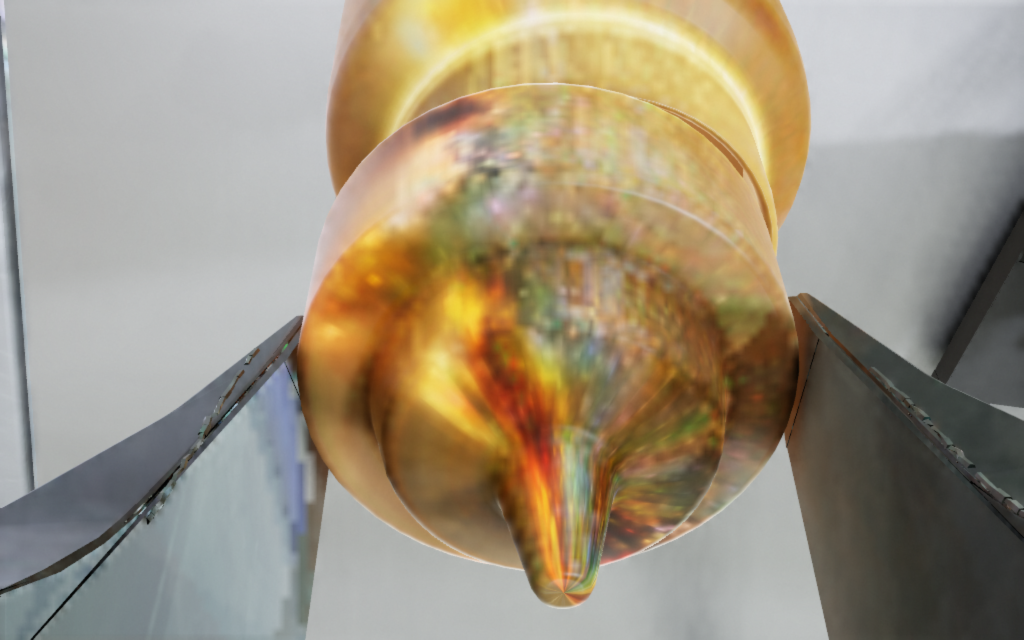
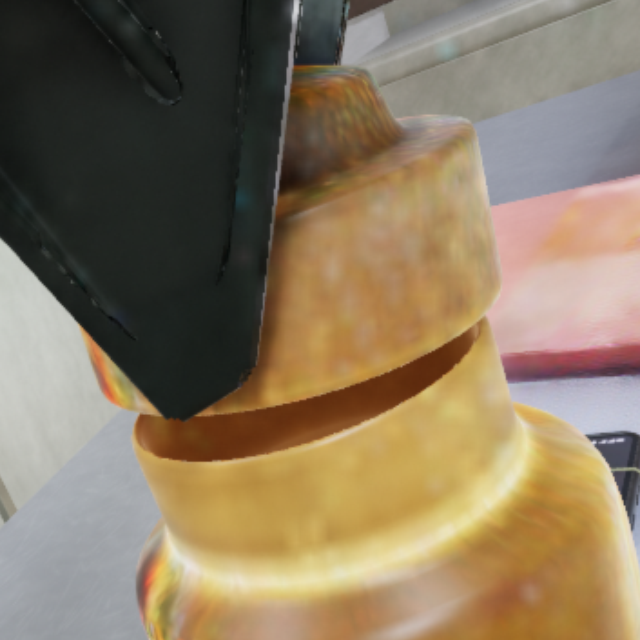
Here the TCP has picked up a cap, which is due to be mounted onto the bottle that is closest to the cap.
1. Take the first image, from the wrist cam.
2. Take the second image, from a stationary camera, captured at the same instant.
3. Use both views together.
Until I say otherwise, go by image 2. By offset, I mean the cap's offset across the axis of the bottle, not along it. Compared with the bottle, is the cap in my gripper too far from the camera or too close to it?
It's too far from the camera.
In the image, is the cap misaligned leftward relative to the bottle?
No
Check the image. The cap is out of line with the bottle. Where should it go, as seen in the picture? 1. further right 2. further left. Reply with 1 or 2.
2
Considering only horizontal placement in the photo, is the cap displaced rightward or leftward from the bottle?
It's displaced rightward.
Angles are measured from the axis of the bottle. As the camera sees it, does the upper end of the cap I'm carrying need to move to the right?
No
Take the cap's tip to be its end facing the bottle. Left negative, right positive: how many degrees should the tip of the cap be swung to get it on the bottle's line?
4.8°
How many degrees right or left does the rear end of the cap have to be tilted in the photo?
4.8° left.
